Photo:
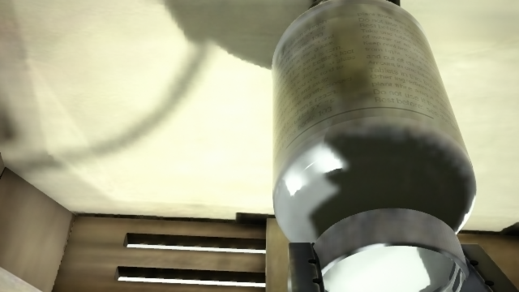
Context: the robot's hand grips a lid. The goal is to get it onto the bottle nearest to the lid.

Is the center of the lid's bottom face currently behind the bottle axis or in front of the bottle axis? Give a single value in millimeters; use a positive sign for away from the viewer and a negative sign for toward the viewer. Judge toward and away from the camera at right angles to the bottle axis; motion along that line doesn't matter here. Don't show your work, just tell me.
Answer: 6.7

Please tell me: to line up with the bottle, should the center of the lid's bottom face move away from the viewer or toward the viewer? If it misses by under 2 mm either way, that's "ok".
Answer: Toward

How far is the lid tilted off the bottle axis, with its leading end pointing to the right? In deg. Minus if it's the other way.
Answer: 0

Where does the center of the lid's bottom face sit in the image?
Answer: (384,258)

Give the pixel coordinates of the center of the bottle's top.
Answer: (375,212)

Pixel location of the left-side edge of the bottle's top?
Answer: (281,226)

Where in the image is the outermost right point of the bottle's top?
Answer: (474,198)

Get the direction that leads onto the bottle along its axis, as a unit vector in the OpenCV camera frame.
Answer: [0.02, -0.66, 0.75]

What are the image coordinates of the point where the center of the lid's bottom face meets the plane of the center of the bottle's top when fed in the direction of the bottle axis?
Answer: (379,228)
